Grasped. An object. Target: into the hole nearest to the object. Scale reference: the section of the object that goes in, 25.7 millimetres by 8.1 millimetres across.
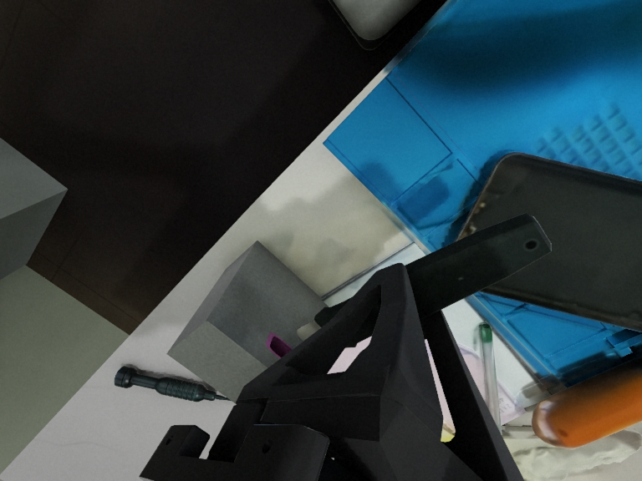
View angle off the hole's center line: 50°
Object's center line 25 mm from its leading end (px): (343, 325)
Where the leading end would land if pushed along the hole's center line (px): (287, 355)
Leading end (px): (306, 343)
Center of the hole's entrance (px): (289, 355)

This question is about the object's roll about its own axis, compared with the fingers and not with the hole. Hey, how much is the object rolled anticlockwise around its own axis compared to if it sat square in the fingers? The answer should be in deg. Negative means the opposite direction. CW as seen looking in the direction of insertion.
+1

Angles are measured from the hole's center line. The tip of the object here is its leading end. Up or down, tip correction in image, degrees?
Down 6°

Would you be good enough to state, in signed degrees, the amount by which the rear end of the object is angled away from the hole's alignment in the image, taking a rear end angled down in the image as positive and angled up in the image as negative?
+6°
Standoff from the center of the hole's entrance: 15.3 mm
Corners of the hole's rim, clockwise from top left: (273, 334), (308, 363), (305, 377), (269, 347)

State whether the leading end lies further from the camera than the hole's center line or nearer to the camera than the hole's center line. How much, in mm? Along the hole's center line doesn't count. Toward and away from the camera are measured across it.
1.9 mm nearer

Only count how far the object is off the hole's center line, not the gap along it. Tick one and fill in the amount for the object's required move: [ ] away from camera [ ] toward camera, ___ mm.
Away from camera, 1.9 mm
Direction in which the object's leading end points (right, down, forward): [-0.75, 0.48, 0.44]

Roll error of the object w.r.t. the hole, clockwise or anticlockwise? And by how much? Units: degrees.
2° anticlockwise
